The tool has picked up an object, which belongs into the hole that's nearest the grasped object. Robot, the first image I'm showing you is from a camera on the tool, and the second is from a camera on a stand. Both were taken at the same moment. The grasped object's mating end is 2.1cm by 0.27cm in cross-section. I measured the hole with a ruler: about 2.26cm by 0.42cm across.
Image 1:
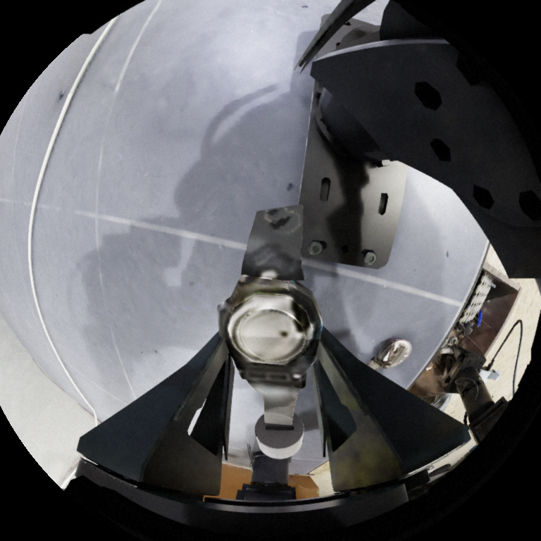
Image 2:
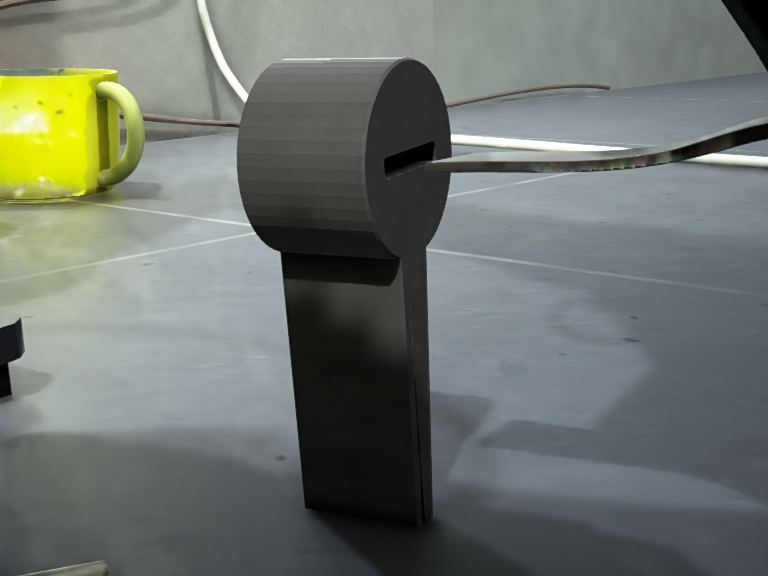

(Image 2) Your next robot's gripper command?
Roll the object 4° counterclockwise, as seen from its tail end. Then guide it straight in.
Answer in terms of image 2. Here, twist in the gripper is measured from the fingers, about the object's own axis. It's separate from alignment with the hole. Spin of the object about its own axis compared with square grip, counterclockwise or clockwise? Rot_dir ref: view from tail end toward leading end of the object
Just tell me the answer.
clockwise
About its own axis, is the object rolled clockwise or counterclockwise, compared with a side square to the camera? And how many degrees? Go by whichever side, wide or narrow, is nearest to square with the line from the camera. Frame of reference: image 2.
counterclockwise, 6°
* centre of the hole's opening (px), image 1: (279, 427)
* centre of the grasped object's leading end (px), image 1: (278, 423)
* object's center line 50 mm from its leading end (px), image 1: (276, 386)
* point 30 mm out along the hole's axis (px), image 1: (278, 409)
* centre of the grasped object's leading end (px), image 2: (447, 163)
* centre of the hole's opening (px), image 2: (411, 159)
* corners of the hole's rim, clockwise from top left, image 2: (383, 158), (435, 139), (436, 161), (385, 181)
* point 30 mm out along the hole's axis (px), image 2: (561, 163)
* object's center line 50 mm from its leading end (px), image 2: (714, 169)
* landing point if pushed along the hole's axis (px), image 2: (412, 162)
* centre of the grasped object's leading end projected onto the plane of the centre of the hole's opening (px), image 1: (278, 427)
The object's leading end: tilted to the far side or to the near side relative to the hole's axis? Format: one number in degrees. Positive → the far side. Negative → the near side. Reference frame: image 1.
0
